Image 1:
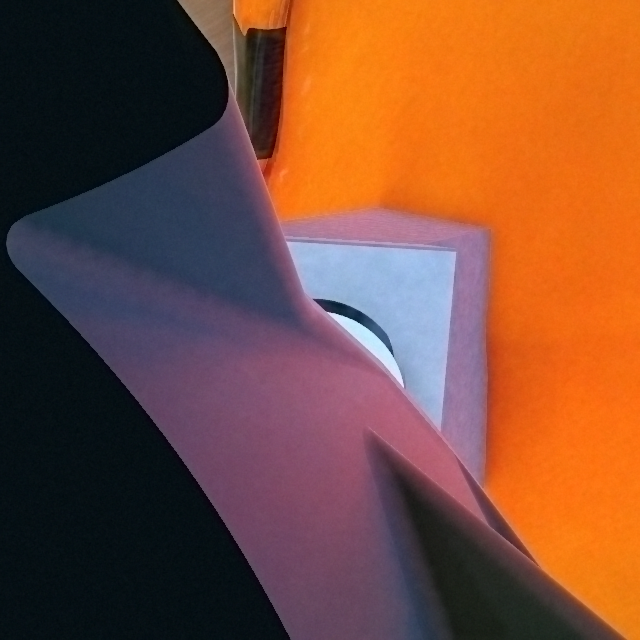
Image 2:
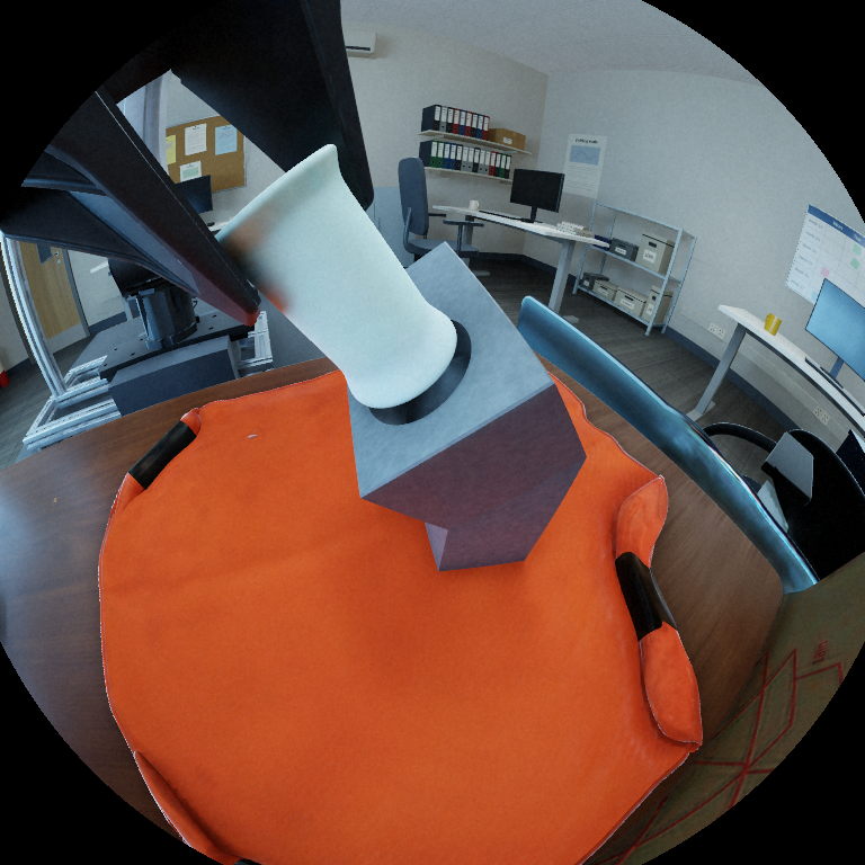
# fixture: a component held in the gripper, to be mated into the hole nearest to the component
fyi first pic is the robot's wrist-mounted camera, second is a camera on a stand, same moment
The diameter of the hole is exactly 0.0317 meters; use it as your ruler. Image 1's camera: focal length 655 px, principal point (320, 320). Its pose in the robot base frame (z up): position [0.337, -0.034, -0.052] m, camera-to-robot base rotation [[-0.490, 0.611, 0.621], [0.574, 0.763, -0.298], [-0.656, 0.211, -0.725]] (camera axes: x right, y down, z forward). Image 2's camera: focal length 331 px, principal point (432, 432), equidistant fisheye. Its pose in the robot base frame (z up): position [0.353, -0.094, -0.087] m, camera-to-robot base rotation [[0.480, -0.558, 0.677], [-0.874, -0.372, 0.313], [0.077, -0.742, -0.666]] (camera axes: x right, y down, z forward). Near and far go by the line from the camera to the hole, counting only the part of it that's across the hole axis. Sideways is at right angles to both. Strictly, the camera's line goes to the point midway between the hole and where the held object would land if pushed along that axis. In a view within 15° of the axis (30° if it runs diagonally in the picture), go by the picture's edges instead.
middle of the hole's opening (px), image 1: (313, 390)
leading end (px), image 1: (315, 398)
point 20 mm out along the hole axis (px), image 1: (310, 424)
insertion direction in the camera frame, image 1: [0.01, -0.13, 0.99]
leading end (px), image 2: (402, 358)
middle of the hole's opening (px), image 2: (414, 367)
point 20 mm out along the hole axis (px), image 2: (360, 318)
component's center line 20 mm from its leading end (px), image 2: (353, 299)
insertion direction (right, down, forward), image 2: [0.54, 0.41, 0.74]
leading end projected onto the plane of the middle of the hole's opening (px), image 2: (412, 368)
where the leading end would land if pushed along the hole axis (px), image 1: (315, 392)
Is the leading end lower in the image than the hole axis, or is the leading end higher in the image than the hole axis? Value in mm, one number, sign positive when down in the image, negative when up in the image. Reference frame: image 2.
0
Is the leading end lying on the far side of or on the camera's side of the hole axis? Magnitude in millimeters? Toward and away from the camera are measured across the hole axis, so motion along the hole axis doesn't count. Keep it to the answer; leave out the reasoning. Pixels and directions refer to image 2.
0 mm
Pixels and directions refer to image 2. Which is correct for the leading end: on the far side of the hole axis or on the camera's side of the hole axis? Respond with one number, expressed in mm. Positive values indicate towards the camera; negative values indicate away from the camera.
0
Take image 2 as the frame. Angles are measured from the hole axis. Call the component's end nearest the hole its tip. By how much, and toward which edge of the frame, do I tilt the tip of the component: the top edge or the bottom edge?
6.3° toward the top edge
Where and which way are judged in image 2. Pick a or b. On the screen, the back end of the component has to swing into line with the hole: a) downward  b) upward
a
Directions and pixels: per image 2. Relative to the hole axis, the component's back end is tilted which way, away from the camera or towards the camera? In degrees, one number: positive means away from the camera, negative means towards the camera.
-2.3
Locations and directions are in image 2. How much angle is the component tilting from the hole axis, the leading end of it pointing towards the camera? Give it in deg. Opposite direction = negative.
-2.3
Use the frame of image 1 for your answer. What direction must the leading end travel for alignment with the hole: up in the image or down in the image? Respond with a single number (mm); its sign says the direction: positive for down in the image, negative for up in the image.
0
